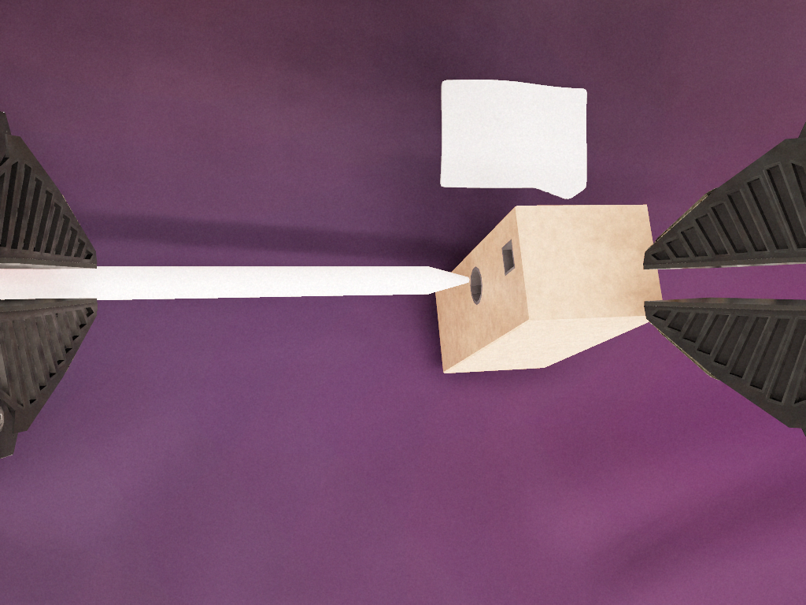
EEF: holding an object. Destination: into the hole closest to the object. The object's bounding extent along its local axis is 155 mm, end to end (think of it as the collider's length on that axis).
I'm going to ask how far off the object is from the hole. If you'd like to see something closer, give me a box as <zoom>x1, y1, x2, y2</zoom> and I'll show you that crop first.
<zoom>370, 200, 500, 330</zoom>
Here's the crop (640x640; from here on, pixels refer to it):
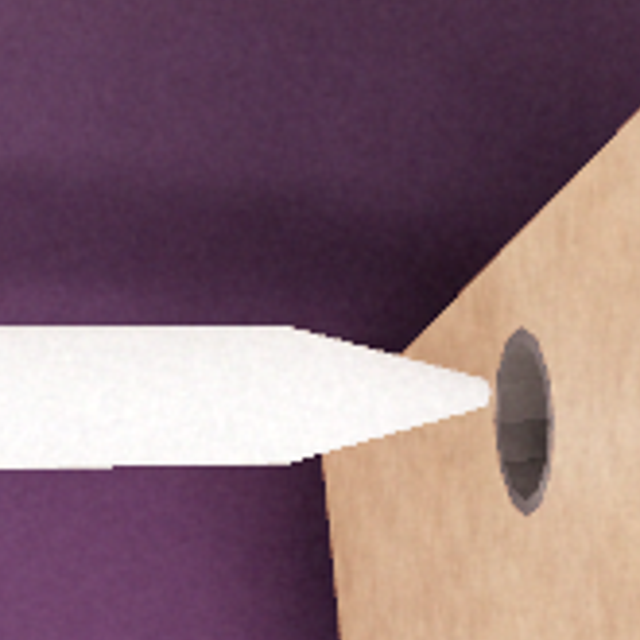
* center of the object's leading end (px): x=488, y=392
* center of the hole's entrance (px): x=523, y=421
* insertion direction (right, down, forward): [0.97, -0.03, 0.23]
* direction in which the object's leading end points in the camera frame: [0.89, -0.02, 0.46]
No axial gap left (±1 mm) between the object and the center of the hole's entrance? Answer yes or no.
yes
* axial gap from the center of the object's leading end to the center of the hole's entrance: 0 mm
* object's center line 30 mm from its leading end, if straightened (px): x=35, y=405
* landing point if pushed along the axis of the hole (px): x=491, y=392
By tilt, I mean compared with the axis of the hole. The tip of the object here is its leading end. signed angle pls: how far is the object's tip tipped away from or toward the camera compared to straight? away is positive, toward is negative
+14.4°
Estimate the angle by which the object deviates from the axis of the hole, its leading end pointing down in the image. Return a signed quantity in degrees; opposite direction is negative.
0.9
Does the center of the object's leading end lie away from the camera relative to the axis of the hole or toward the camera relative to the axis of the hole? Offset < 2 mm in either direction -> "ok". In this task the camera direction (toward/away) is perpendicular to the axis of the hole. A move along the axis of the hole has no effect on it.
away
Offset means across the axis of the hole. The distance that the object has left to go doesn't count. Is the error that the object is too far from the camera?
Yes
